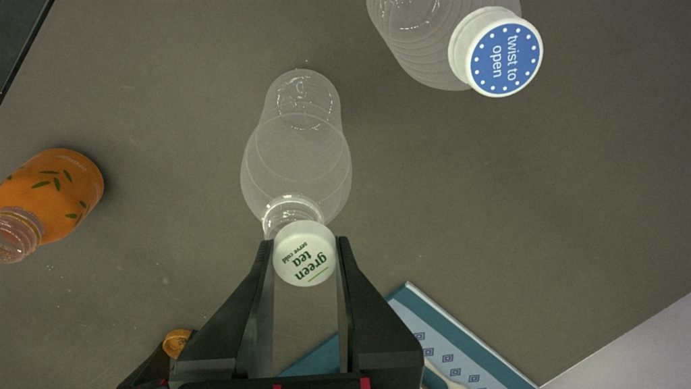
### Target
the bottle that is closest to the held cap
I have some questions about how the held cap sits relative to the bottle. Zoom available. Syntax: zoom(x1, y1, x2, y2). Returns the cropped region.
zoom(220, 170, 370, 320)
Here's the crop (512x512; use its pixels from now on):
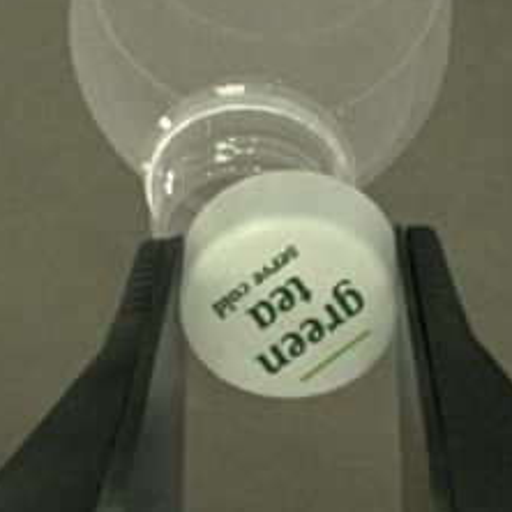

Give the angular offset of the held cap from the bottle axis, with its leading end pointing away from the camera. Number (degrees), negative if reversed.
+5

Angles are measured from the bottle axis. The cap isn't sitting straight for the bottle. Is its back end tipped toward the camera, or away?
Toward

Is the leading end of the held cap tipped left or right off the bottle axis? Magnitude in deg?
0°

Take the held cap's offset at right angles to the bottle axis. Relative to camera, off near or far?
Far

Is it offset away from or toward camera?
Away

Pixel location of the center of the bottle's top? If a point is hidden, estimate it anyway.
(243, 240)

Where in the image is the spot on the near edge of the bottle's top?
(247, 167)

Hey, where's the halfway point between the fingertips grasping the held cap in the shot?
(293, 321)

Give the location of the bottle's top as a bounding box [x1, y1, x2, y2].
[156, 168, 330, 308]

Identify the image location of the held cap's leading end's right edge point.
(397, 267)

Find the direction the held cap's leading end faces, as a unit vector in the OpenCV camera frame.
[-0.07, -0.43, 0.90]

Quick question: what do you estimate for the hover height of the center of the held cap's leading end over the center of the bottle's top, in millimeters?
1.3 mm

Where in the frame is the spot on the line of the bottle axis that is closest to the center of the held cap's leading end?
(243, 246)

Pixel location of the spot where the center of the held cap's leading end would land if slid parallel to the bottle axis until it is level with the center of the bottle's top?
(291, 257)

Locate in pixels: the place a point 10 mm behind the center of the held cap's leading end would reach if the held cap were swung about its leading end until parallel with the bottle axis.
(289, 307)
